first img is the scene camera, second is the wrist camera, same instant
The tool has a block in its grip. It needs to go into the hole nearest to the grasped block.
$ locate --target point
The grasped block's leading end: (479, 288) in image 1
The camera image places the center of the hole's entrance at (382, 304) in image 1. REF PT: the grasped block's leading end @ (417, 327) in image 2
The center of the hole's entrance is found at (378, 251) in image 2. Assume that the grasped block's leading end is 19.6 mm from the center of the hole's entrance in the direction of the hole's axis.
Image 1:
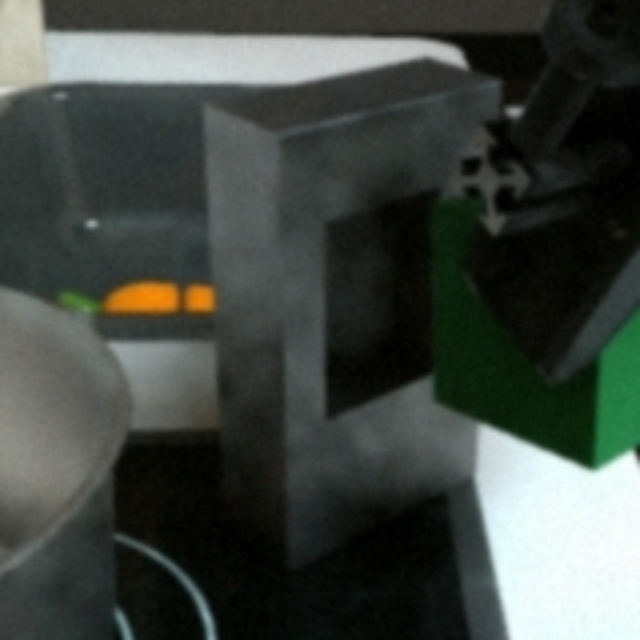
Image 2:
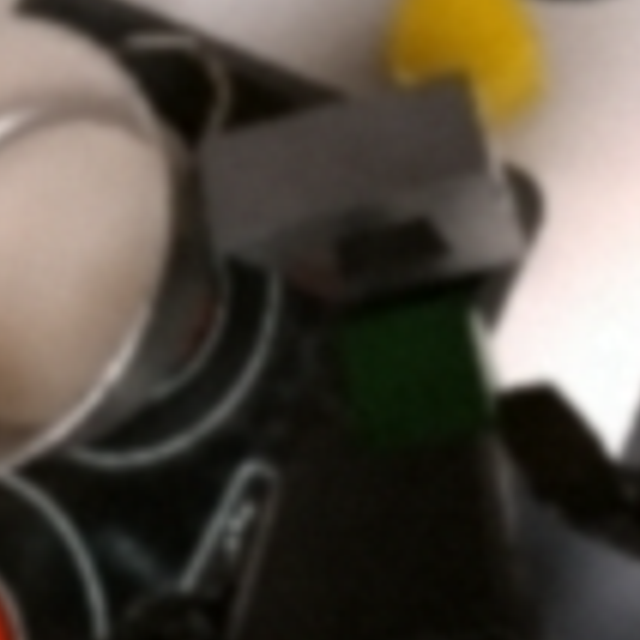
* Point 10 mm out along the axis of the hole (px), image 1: (417, 321)
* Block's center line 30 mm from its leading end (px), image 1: (609, 331)
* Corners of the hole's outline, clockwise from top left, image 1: (324, 221), (440, 186), (432, 374), (325, 421)
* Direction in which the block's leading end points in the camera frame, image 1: [-0.71, -0.27, 0.65]
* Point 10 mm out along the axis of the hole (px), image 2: (387, 294)
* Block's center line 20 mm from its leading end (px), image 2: (438, 424)
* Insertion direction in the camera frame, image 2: [-0.20, -0.91, 0.37]
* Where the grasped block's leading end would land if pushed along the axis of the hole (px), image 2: (398, 237)
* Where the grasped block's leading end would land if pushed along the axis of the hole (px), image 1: (408, 255)

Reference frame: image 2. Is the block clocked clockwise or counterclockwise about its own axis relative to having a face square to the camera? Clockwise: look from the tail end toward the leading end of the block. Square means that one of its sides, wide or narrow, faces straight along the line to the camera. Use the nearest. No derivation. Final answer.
Counterclockwise

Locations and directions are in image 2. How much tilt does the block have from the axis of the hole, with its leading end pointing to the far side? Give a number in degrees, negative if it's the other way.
5.2

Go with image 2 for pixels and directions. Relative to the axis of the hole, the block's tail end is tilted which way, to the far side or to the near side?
Near side

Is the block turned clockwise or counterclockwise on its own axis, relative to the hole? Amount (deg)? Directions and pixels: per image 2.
Clockwise, 0.9°

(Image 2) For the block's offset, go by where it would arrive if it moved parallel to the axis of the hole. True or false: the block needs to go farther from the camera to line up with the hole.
True

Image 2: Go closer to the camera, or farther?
Farther.

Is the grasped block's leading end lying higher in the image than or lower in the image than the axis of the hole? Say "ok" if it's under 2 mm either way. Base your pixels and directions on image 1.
Higher

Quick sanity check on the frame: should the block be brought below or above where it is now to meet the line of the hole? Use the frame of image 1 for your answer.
Below
